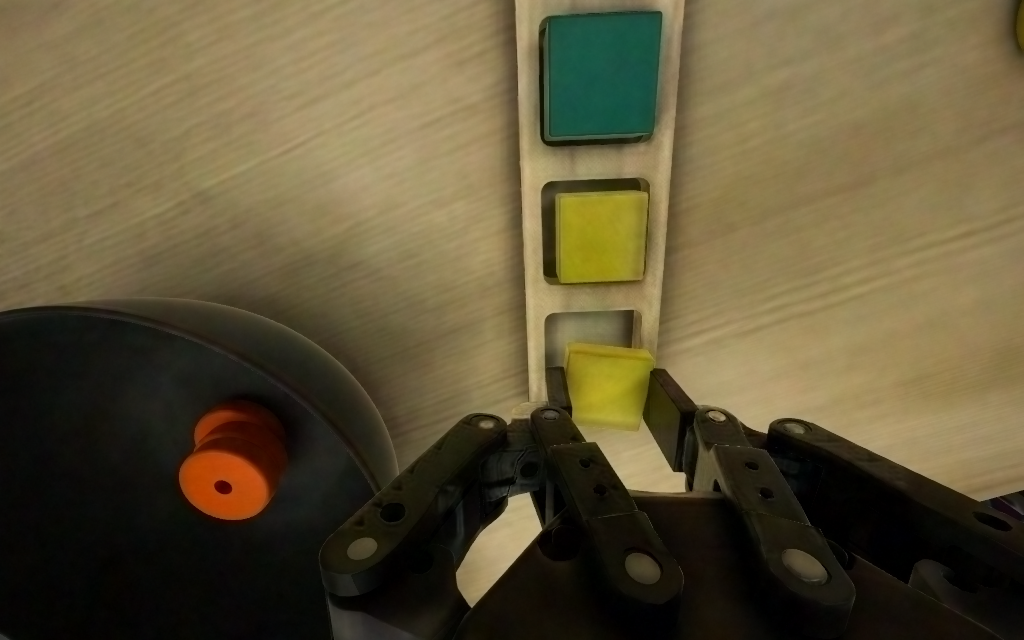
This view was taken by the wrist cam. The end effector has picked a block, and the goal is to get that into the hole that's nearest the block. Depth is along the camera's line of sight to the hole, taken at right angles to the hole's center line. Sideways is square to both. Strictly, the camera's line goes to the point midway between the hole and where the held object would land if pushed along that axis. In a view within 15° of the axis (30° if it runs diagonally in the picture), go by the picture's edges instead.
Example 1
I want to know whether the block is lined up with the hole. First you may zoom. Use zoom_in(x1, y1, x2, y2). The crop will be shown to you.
zoom_in(480, 230, 700, 450)
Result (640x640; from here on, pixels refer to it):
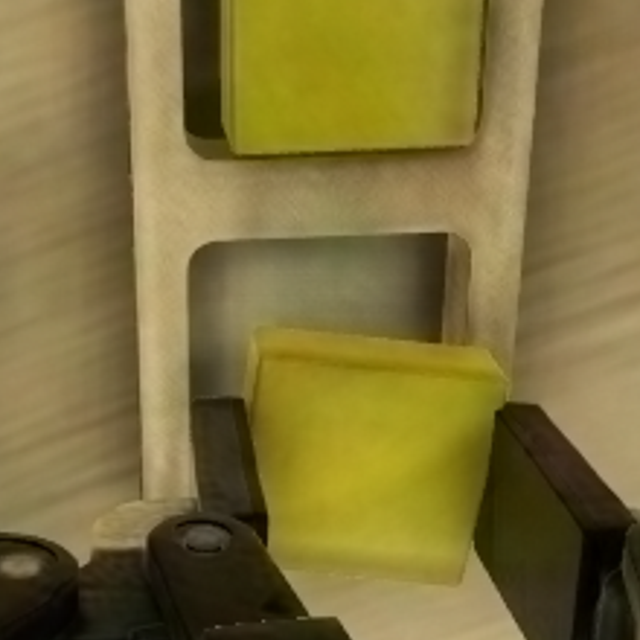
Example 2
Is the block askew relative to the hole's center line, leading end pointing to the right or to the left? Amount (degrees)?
Right, 2°
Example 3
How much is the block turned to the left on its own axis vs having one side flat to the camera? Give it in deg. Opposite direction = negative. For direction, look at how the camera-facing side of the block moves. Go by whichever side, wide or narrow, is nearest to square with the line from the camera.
-26
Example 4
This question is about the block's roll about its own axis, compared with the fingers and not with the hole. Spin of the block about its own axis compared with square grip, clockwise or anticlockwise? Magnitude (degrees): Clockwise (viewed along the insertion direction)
Clockwise, 6°
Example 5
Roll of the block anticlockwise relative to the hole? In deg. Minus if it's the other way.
-8
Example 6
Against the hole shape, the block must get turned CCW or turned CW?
CCW
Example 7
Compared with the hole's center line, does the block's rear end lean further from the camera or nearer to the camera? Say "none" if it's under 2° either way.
none
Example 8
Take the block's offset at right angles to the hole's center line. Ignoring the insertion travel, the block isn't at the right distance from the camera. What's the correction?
Bring it closer to the camera.
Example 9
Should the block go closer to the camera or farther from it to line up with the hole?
Closer
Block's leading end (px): (351, 437)
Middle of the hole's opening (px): (326, 365)
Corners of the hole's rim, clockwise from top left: (185, 242), (473, 230), (456, 480), (190, 490)
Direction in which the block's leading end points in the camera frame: [0.03, -0.35, 0.94]
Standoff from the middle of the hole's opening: 7.0 mm
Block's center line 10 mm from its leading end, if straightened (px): (365, 473)
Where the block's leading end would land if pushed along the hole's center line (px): (342, 415)
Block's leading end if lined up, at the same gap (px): (334, 387)
